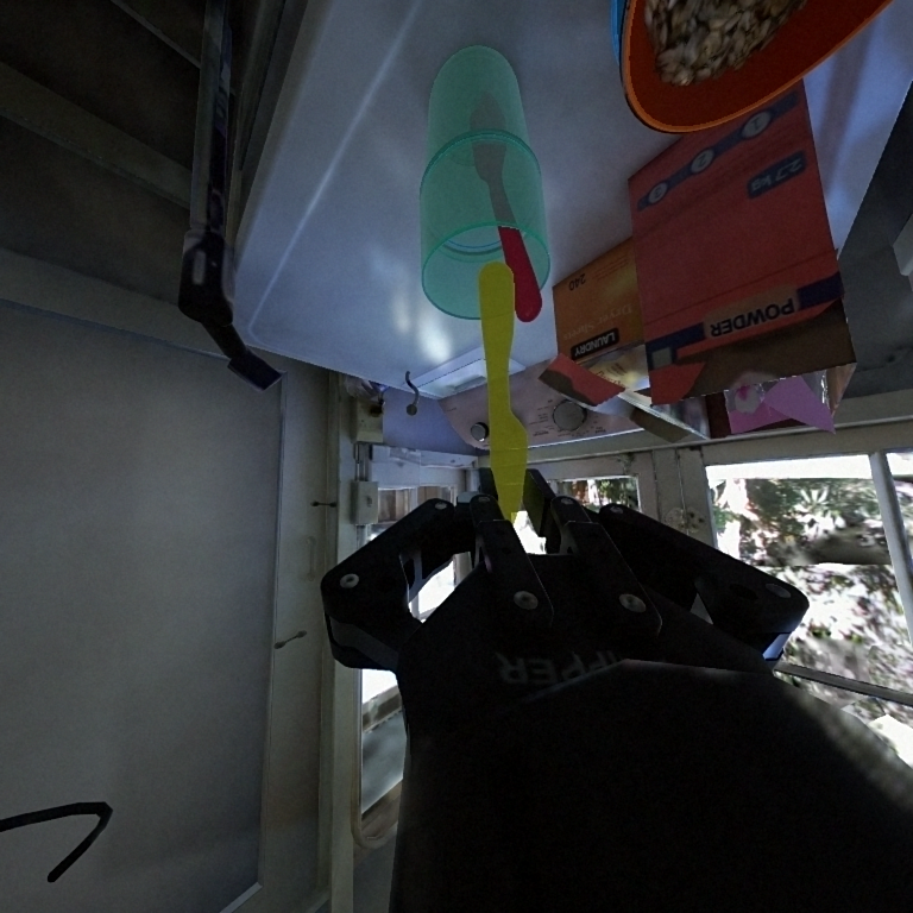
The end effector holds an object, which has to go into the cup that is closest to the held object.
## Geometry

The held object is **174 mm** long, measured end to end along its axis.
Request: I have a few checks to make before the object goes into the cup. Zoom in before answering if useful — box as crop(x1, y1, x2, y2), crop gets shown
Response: crop(380, 60, 730, 410)
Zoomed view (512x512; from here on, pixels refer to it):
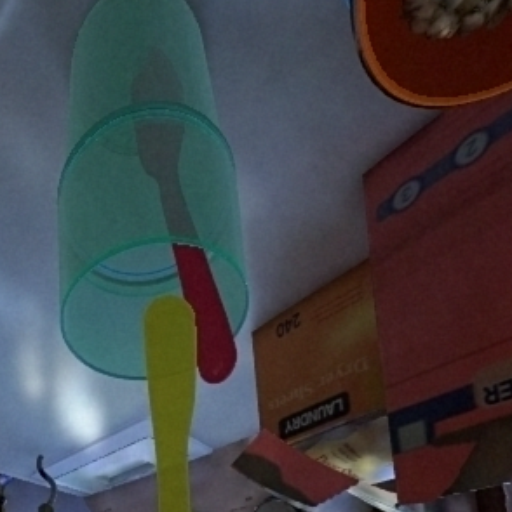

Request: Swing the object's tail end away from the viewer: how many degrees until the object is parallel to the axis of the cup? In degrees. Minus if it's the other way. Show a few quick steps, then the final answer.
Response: If it were straight, the object would be seen about 49° from end-on
It's seen about 54° from end-on
Its tail end leans 54 - 49 = 5° away from the viewer, so its leading end points toward the viewer
Final answer: -5

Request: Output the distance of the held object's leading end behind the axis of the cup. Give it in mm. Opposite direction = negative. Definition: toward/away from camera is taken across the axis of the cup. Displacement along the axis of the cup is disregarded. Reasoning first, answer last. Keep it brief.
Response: Leading end at x=167, y=295, cup at x=153, y=324
Gap along the axis ≈ 0.3 mm
Pushed straight in, it lands at x=167, y=295
Its miss has a component of 27.1 px toward the viewer
Scale that way ≈ 1.71 px/mm
Offset = 27.1 / 1.71 = 15.8 mm
Final answer: -15.8

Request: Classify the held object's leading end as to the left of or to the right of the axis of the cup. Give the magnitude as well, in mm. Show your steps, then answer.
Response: Leading end at x=167, y=295, cup at x=153, y=324
Gap along the axis ≈ 0.3 mm
Pushed straight in, it lands at x=167, y=295
Its miss has a component of 16.5 px to the right
Scale that way ≈ 2.31 px/mm
Offset = 16.5 / 2.31 = 7.1 mm
Final answer: Right, 7.1 mm
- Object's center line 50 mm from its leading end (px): x=172, y=411
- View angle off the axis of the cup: 51°
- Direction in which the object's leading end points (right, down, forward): [-0.03, -1.00, 0.06]
